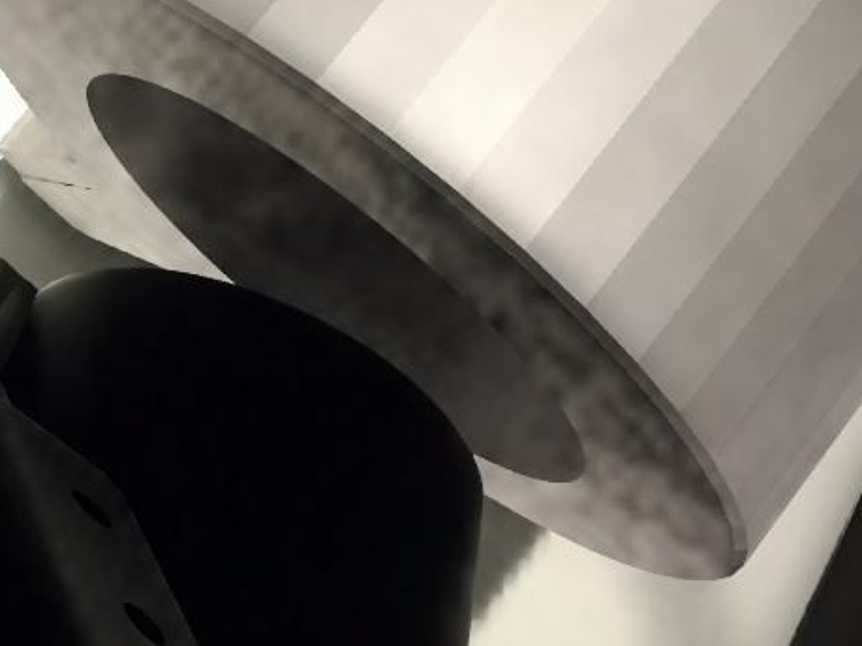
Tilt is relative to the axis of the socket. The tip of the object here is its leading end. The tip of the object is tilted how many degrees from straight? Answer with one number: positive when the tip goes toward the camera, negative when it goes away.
-20.2°

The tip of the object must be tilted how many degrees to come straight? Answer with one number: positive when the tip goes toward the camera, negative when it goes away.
+20.2°

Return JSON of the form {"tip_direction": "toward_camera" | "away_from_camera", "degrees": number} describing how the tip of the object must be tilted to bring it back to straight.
{"tip_direction": "toward_camera", "degrees": 20.2}

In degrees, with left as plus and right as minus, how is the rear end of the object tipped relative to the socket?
-12.3°

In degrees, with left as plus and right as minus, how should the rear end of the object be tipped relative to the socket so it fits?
+12.3°

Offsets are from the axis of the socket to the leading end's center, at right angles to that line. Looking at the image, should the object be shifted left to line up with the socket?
Yes

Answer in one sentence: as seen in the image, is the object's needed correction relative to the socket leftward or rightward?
Its needed correction is leftward.

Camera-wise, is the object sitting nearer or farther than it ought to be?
farther
